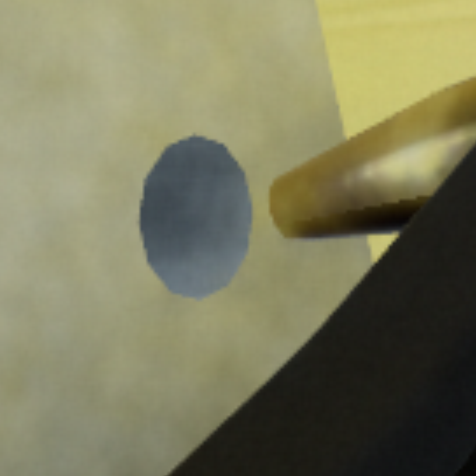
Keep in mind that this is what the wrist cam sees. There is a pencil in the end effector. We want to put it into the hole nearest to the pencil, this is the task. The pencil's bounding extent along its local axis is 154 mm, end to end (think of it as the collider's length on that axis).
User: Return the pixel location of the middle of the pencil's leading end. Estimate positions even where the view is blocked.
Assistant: (290, 207)
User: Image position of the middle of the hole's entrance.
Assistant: (197, 216)
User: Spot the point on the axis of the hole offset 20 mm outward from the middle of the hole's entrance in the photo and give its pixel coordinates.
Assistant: (402, 195)
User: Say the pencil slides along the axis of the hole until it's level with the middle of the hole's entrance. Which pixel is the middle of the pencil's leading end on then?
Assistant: (162, 220)
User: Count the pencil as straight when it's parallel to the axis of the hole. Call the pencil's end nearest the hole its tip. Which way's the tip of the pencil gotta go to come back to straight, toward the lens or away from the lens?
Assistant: Away
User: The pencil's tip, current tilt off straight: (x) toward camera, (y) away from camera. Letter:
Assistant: x
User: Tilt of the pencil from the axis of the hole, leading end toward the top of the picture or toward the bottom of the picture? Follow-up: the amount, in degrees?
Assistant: down, 9°
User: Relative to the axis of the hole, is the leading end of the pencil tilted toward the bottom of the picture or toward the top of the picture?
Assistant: down
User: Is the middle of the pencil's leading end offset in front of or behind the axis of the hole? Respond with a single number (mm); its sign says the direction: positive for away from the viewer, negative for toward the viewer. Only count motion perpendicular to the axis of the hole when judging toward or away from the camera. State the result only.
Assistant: -3.9
